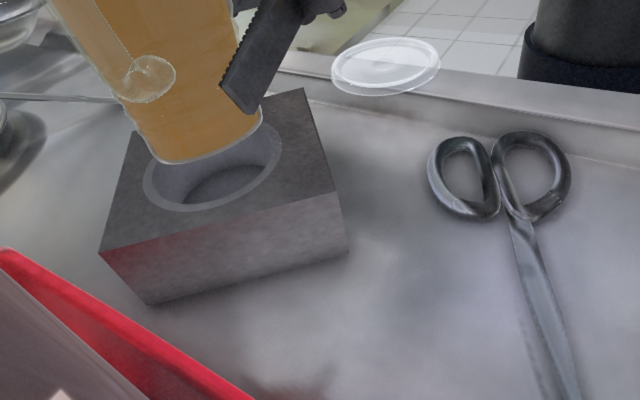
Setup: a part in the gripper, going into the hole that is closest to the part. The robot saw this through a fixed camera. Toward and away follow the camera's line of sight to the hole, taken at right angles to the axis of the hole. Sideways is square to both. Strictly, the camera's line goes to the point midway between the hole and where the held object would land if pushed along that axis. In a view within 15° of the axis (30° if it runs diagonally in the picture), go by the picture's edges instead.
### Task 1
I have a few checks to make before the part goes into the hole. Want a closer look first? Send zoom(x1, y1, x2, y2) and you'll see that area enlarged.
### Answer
zoom(60, 0, 410, 350)
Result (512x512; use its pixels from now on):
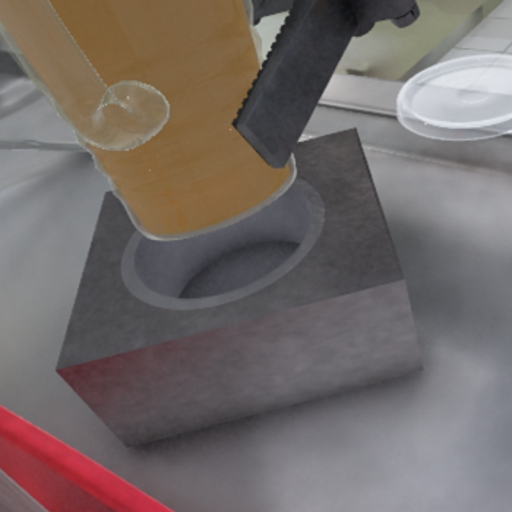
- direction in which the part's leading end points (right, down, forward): [0.27, 0.80, 0.53]
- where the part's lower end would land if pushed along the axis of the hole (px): x=228, y=218

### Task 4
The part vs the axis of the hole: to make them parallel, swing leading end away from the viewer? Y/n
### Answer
yes

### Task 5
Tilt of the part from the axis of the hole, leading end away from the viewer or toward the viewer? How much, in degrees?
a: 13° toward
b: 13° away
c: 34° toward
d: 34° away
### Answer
a
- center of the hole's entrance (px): x=223, y=232
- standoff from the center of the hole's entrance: 0.0088 m
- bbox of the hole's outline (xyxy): [134, 179, 311, 298]
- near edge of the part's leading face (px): x=233, y=227
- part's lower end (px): x=220, y=200
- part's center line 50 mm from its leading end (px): x=160, y=71

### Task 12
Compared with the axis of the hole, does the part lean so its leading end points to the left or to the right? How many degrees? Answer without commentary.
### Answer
0°

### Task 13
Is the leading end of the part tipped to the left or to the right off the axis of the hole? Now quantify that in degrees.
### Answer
0°
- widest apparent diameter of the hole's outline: 186 px
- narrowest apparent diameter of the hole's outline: 104 px

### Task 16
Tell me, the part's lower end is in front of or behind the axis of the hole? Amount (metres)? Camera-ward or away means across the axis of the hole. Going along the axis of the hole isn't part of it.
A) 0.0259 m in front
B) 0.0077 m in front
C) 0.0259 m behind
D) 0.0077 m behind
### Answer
D

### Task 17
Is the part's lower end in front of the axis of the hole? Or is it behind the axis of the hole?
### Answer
behind

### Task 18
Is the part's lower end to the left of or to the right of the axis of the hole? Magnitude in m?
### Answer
right, 0.0042 m

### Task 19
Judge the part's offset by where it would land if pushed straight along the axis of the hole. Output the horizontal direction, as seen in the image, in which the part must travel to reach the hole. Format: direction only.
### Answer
left
